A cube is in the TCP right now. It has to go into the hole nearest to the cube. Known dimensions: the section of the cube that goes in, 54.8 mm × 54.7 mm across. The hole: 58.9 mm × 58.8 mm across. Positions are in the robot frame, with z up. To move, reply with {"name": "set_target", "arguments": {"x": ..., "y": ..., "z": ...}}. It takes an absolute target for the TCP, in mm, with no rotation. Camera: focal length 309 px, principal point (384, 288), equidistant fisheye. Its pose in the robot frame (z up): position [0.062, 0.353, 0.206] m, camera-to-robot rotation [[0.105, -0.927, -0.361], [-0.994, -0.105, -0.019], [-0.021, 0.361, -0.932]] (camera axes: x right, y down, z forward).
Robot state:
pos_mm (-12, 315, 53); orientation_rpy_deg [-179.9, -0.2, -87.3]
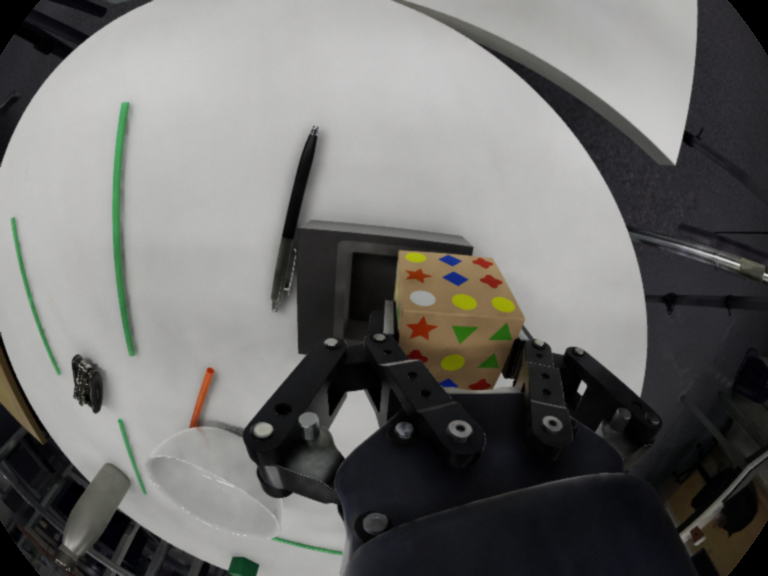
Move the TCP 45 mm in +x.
{"name": "set_target", "arguments": {"x": 33, "y": 315, "z": 53}}
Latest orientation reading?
[-179.9, -0.2, -87.3]
